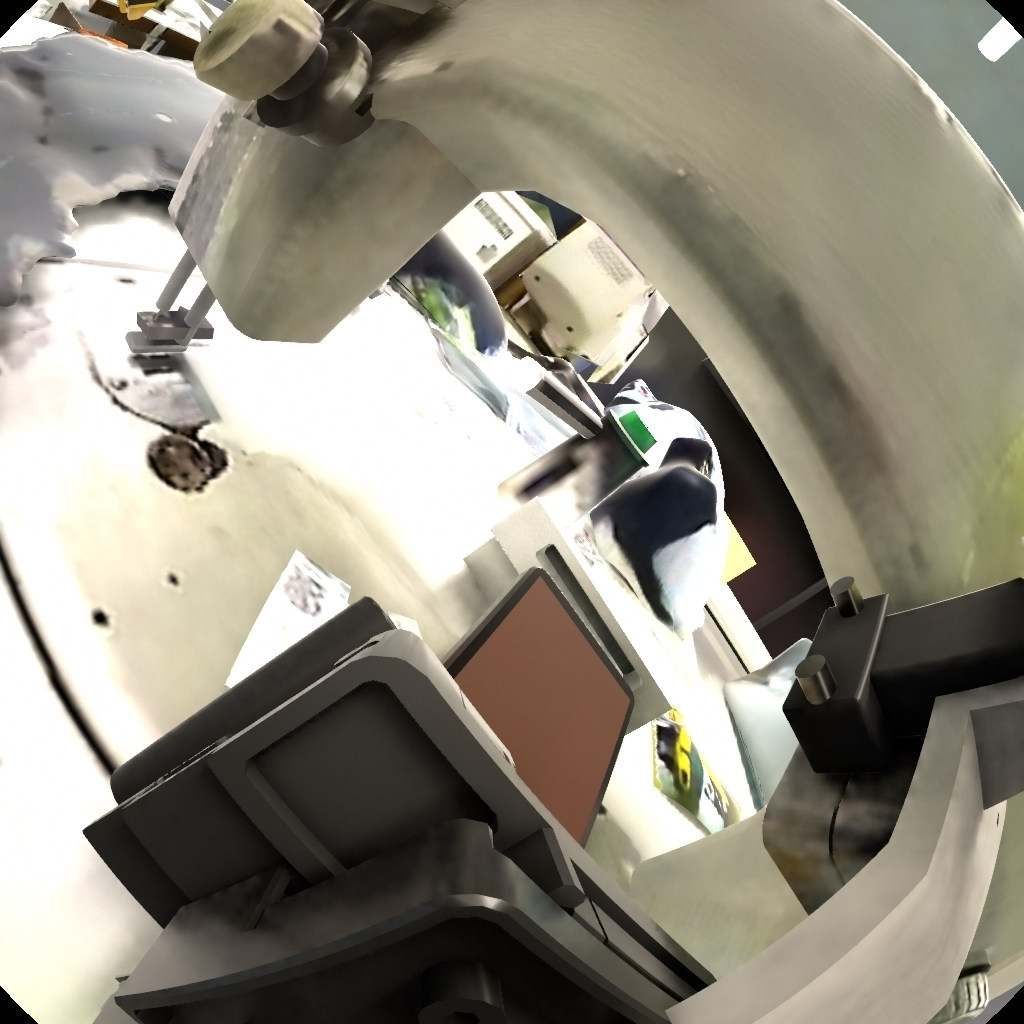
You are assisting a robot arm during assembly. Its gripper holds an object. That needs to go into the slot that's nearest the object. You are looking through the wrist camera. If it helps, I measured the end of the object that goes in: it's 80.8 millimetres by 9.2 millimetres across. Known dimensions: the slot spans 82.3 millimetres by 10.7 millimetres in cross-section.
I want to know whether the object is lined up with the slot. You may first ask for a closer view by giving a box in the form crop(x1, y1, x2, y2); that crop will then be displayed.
crop(460, 440, 840, 820)
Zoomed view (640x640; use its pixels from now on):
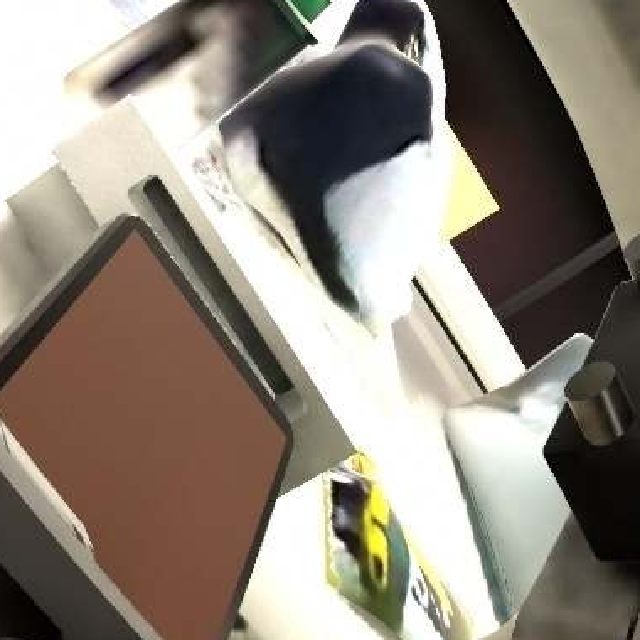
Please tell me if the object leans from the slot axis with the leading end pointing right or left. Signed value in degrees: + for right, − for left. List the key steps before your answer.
Leading end at (209, 329)
50 mm back along its center line: (145, 448)
If it were straight, that would be at (193, 383)
The difference has a component of 48.4 px left
At about 4.74 px/mm, that's 48.4 / 4.74 = 10.2 mm
Its tail end leans asin(10.2 / 50) = 12° that way, so its leading end points right
Answer: 12
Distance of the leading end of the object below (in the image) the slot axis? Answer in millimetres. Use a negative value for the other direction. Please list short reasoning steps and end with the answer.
Leading end at (209, 329), slot at (218, 303)
Gap along the axis ≈ 13.8 mm
Pushed straight in, it lands at (212, 318)
Its miss has a component of 15.1 px down in the image
Scale that way ≈ 3.47 px/mm
Offset = 15.1 / 3.47 = 4.4 mm
Answer: 4.4
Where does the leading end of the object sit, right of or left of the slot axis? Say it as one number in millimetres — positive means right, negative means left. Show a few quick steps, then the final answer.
Leading end at (209, 329), slot at (218, 303)
Gap along the axis ≈ 13.8 mm
Pushed straight in, it lands at (212, 318)
Its miss has a component of 6.2 px left
Scale that way ≈ 3.55 px/mm
Offset = 6.2 / 3.55 = 1.7 mm
Answer: -1.7
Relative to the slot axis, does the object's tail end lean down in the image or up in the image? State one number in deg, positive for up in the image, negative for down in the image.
-19
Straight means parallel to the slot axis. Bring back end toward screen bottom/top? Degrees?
Toward screen top, 19°
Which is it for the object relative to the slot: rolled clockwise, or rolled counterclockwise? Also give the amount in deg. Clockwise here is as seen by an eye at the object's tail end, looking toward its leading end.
Clockwise, 1°
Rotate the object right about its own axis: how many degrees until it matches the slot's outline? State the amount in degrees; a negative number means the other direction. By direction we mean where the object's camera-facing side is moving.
-1
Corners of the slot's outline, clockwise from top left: (123, 191), (155, 170), (310, 411), (278, 430)
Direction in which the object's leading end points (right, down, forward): [0.39, -0.31, 0.87]
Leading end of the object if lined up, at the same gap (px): (216, 313)
